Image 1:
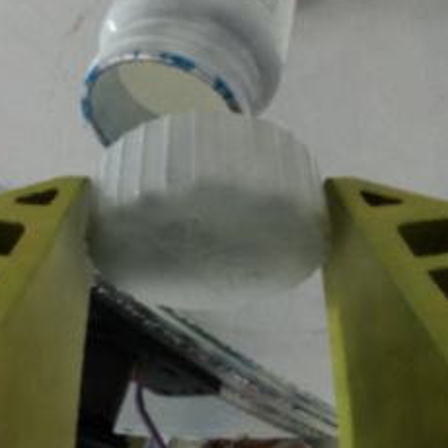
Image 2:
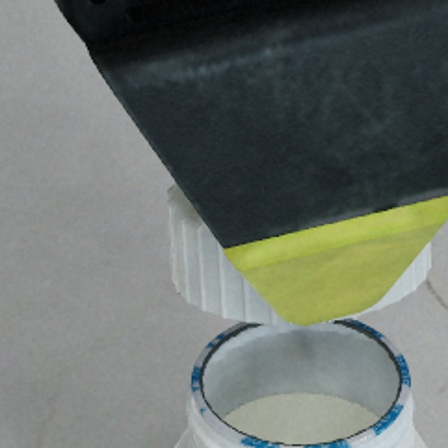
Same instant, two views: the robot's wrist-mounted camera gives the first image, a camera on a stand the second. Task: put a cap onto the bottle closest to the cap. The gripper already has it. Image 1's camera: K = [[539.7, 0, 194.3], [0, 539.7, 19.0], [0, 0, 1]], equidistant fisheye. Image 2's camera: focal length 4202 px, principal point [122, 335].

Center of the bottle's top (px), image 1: [160, 124]
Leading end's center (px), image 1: [207, 191]
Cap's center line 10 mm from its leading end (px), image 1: [208, 235]
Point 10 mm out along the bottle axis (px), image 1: [145, 159]
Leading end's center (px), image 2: [301, 269]
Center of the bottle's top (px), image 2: [300, 378]
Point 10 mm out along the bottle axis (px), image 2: [300, 331]
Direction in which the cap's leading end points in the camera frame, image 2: [0.08, 0.90, 0.43]
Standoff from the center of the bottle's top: 12 mm
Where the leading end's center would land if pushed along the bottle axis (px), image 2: [301, 327]
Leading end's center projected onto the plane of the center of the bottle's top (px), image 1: [221, 145]
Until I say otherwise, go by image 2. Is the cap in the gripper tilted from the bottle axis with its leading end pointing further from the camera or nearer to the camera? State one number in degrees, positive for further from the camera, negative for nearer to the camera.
-14
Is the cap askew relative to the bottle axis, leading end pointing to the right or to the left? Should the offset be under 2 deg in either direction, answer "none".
Right
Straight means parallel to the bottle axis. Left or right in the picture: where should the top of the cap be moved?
Right
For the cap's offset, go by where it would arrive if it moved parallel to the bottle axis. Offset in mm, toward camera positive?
-13 mm
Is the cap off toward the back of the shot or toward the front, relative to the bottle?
Toward the back
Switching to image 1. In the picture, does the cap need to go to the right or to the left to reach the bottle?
It needs to go to the left.
